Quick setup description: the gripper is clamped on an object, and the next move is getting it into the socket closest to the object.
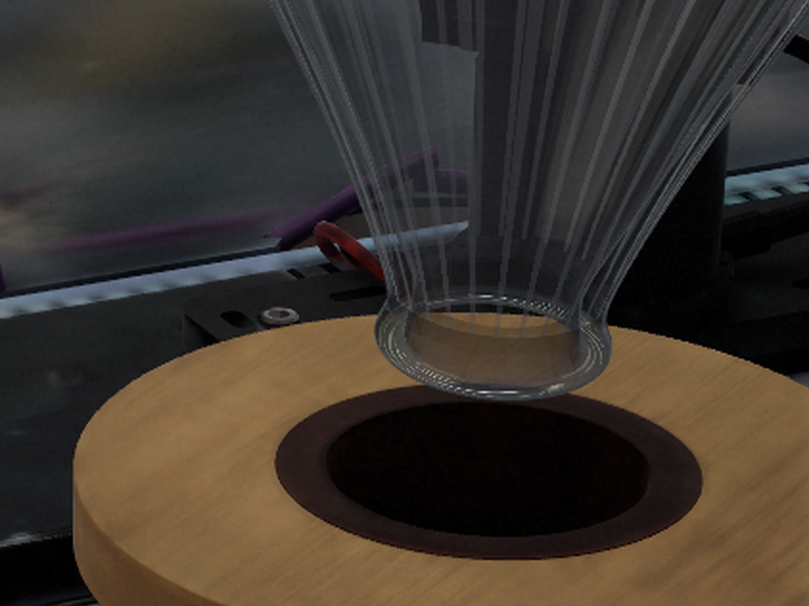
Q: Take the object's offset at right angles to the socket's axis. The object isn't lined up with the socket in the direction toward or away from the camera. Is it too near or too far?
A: Too near
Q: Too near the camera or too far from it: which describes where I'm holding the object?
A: Too near the camera.
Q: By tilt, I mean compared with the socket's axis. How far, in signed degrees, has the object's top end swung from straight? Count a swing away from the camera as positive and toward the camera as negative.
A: -5°
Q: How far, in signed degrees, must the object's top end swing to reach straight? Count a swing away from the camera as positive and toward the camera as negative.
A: +5°
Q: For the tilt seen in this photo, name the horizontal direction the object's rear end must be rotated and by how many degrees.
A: Left, 3°
